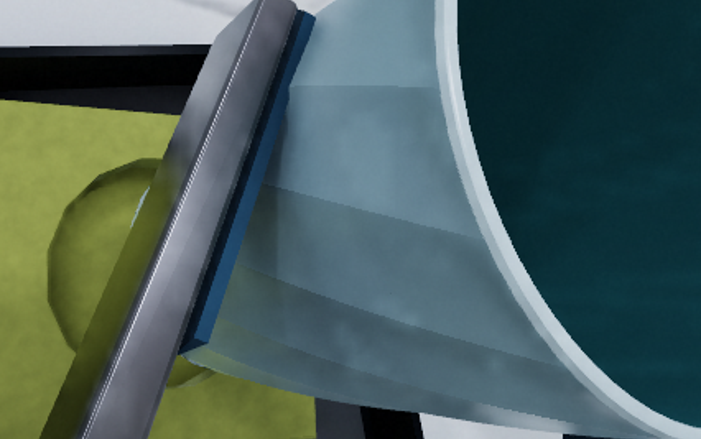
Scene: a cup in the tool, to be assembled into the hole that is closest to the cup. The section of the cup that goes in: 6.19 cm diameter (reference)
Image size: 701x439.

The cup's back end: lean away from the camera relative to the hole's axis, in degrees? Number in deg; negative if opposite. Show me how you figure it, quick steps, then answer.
If it were straight, the cup would be seen about 23° from end-on
It's seen about 29° from end-on
Its back end leans 29 - 23 = 6° away from the camera, so its leading end points towards the camera
Answer: 6

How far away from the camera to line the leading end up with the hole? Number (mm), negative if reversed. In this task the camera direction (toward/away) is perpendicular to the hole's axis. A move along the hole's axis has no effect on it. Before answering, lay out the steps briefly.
Leading end at [239, 254], hole at [167, 269]
Gap along the axis ≈ 28.9 mm
Pushed straight in, it lands at [201, 267]
Its miss has a component of 33.1 px away from the camera
Scale that way ≈ 3.47 px/mm
Offset = 33.1 / 3.47 = 9.5 mm
Answer: -9.5

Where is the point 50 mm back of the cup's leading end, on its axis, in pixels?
[352, 218]

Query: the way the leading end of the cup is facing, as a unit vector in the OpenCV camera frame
[-0.58, 0.27, 0.77]

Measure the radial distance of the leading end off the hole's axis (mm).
9.9 mm
